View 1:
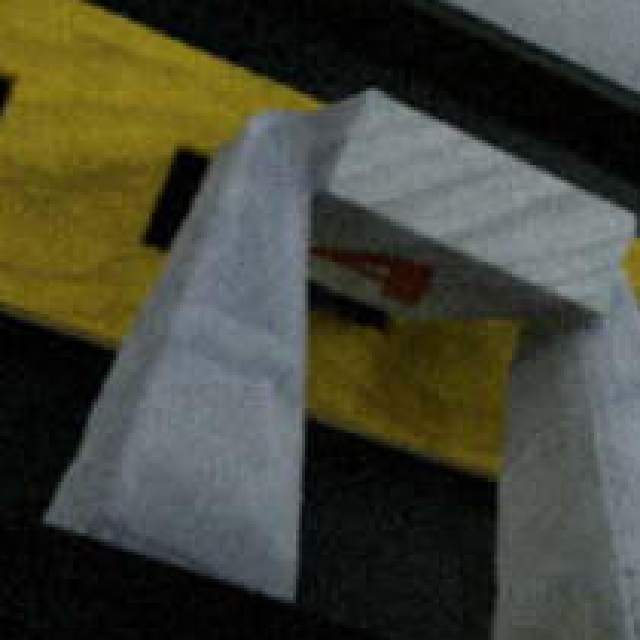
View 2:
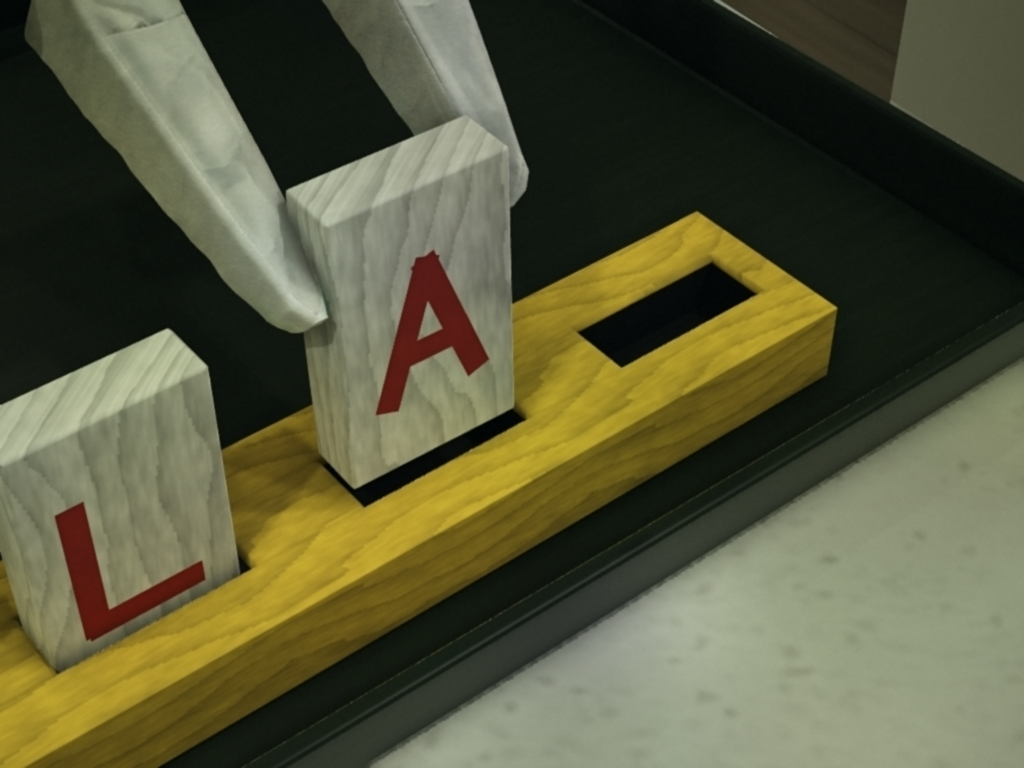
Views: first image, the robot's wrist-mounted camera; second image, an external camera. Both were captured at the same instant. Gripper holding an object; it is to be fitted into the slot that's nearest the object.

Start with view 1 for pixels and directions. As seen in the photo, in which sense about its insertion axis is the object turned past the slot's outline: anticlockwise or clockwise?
clockwise

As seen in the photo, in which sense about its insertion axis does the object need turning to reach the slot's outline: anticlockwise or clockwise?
anticlockwise

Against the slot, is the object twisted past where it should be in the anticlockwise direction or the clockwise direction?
clockwise

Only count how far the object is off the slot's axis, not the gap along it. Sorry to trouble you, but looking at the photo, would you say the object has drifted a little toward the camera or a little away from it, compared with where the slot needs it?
away
